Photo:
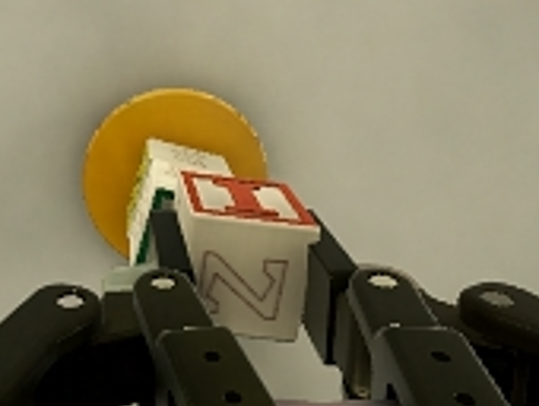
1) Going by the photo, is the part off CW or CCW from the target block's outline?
It's off 7° CCW.
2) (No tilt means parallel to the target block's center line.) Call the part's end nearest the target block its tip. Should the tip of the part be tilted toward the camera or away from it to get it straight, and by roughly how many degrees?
Away from the camera, 3°
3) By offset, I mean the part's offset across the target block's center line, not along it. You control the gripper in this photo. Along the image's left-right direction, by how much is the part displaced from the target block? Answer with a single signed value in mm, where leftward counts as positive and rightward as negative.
-10.1 mm
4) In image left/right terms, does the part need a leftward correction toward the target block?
Yes
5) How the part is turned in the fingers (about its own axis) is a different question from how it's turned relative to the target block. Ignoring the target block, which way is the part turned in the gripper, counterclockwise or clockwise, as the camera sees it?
It's turned clockwise in the gripper.
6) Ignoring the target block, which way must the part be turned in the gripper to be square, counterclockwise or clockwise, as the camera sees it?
It must be turned counterclockwise in the gripper.
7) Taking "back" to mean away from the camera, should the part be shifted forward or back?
back
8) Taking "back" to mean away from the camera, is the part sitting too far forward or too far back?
too far forward
